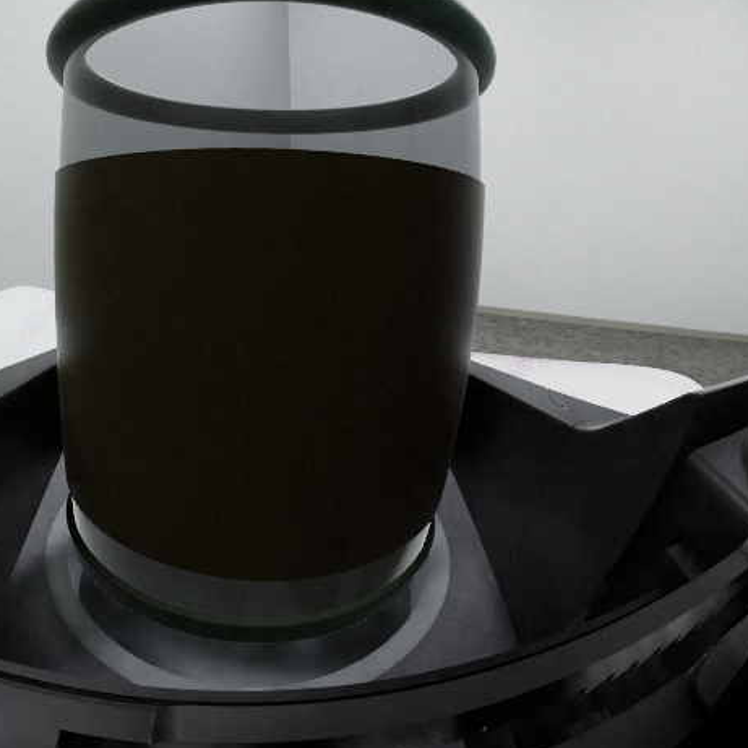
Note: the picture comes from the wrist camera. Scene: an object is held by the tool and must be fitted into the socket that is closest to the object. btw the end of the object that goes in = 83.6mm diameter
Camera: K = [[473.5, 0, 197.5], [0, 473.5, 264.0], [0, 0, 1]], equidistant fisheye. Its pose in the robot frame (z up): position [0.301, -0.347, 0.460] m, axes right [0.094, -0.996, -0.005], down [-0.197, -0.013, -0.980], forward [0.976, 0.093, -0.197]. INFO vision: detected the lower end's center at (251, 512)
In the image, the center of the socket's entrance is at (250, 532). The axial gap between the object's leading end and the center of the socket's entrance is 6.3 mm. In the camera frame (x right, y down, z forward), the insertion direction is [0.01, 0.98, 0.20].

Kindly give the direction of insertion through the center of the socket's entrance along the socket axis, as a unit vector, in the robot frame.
[0.00, 0.00, -1.00]
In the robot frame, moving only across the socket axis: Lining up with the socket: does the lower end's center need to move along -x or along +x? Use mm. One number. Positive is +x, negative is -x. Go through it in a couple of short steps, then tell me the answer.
Move right ≈ 0.1 mm, along [-0.05, -1.00, 0.00]
Move to the far side ≈ -0.4 mm, along [1.00, -0.05, 0.00]
x: 0.1 × -0.05 + -0.4 × 1.0 = -0.4 mm
Answer: -0.4
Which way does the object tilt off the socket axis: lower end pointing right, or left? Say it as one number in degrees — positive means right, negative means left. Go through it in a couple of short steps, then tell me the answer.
Lower end at (251, 512)
50 mm back along its center line: (265, 301)
If it were straight, that would be at (261, 308)
The difference has a component of 4.2 px right
At about 5.07 px/mm, that's 4.2 / 5.07 = 0.8 mm
Its top leans asin(0.8 / 50) = 1° that way, so its lower end points left
Answer: -1
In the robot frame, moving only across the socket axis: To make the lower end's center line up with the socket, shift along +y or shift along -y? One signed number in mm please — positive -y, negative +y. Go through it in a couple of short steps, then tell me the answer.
Move right ≈ 0.1 mm, along [-0.05, -1.00, 0.00]
Move to the far side ≈ -0.4 mm, along [1.00, -0.05, 0.00]
y: 0.1 × -1.0 + -0.4 × -0.05 = -0.1 mm
Answer: +0.1
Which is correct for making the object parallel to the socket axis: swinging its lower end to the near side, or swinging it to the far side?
Far side
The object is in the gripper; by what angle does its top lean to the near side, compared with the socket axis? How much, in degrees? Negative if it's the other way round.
-8
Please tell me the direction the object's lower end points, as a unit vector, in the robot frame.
[-0.13, 0.02, -0.99]
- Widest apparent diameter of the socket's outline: 362 px
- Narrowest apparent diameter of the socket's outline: 248 px
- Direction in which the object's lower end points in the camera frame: [-0.03, 1.00, 0.07]
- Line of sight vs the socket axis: 46 degrees
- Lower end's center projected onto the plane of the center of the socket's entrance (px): (249, 530)
